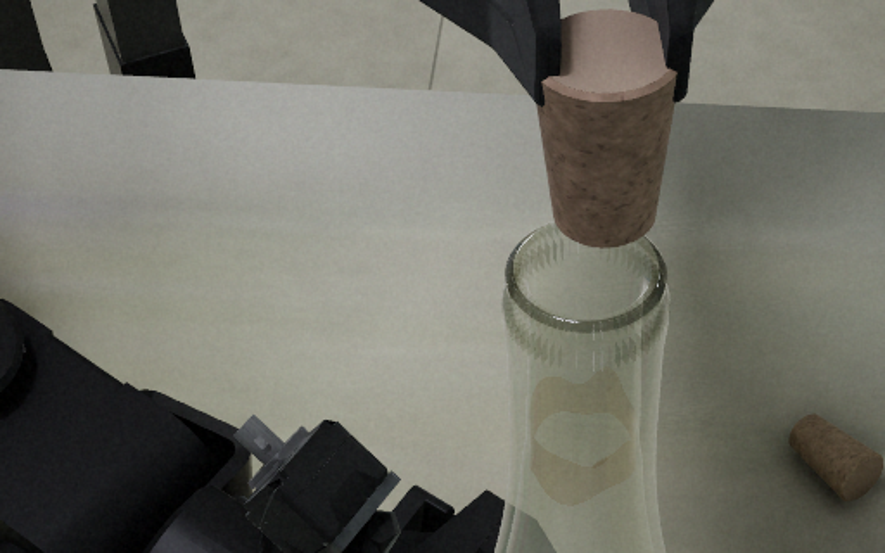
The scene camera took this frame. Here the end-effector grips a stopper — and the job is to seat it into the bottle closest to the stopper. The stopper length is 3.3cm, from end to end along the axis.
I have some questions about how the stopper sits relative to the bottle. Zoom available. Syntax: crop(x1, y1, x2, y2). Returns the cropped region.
crop(370, 110, 780, 520)
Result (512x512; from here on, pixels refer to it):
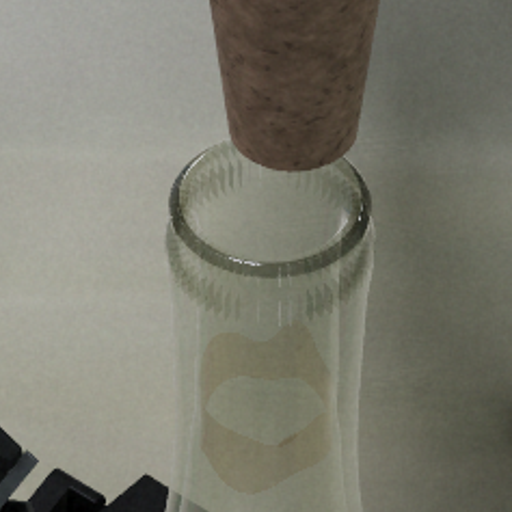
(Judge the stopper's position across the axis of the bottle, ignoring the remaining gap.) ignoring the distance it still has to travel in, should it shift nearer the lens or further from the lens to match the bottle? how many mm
further from the lens, 1.4 mm
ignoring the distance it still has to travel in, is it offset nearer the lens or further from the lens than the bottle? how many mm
nearer the lens, 1.4 mm
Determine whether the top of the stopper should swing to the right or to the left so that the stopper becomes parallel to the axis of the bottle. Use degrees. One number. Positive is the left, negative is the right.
-1
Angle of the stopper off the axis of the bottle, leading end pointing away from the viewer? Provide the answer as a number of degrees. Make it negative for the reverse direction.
-1
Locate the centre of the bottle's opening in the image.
[269, 197]
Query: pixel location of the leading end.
[293, 132]
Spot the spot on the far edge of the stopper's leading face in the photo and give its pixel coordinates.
[294, 90]
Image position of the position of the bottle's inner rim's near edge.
[267, 255]
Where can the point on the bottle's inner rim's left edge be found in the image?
[189, 194]
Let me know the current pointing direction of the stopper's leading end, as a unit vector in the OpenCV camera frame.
[0.07, 0.72, 0.69]
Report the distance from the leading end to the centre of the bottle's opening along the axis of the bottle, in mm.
13.6 mm
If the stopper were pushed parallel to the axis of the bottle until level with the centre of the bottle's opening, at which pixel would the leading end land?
[290, 204]
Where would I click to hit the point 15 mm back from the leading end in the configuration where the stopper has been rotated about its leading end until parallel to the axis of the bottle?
[296, 45]
